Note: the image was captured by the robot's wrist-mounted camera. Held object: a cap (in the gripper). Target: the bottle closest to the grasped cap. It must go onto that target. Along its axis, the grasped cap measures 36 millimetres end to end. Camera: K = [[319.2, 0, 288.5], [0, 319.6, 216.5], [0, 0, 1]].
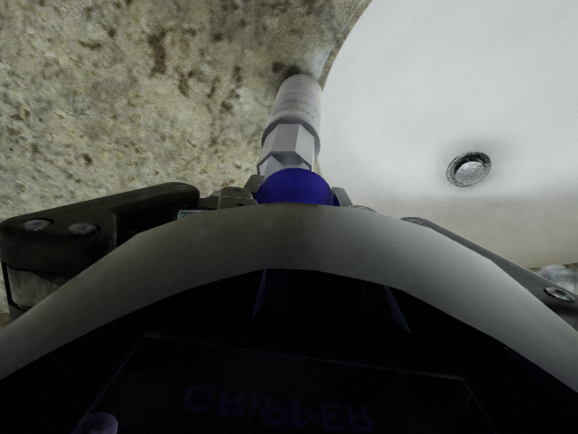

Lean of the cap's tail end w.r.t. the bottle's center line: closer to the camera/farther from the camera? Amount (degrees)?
closer, 1 degree

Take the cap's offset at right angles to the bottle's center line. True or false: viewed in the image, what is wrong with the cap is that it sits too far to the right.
True

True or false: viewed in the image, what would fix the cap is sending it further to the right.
False

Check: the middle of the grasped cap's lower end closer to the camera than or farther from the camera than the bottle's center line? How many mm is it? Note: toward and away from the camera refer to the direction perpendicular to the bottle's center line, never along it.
farther, 3 mm

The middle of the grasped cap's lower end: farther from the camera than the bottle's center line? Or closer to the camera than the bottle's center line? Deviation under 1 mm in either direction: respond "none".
farther

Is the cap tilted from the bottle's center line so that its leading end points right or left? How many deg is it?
0 degrees
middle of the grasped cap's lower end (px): (295, 200)
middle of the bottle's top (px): (284, 176)
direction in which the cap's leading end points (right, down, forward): [0.08, -0.63, 0.77]
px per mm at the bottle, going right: 1.9
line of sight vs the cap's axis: 36 degrees
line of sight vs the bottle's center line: 33 degrees
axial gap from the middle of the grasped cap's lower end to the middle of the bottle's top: 15 mm
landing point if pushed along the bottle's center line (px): (297, 183)
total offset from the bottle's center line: 8 mm
